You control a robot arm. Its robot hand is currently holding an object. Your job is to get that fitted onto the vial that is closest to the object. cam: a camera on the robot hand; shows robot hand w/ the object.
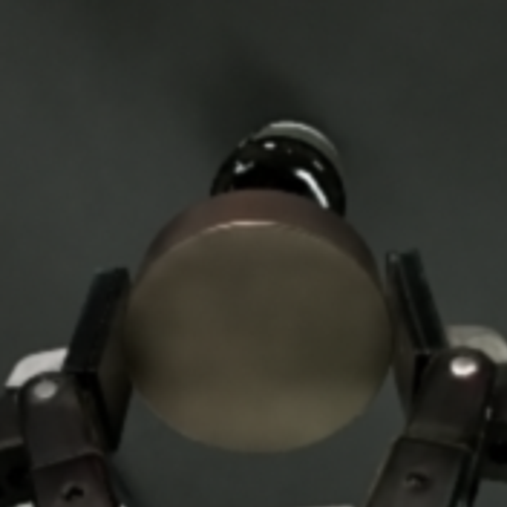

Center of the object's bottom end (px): (258, 305)
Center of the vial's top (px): (272, 217)
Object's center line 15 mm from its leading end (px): (257, 342)
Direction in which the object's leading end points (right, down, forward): [0.03, -0.37, 0.93]
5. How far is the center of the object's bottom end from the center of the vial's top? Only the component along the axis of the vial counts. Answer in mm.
Unclear from nearly end-on: roughly 139 to 172 mm. A look from the side would settle it.
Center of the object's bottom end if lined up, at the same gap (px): (216, 362)
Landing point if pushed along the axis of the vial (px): (294, 185)
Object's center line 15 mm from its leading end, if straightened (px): (251, 329)
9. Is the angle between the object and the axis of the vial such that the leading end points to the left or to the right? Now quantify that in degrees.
Left, 4 deg
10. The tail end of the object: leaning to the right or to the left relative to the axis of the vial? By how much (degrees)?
Right, 4 deg
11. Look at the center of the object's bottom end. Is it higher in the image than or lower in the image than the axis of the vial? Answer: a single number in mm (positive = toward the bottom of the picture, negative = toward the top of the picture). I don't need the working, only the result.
-14
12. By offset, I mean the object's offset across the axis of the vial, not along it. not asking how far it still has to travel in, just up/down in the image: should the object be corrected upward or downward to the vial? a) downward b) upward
a
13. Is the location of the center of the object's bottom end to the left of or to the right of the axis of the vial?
Right
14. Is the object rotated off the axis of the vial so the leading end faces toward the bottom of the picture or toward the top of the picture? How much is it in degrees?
Up, 11 deg
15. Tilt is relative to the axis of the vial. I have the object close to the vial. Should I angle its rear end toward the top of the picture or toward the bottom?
Top
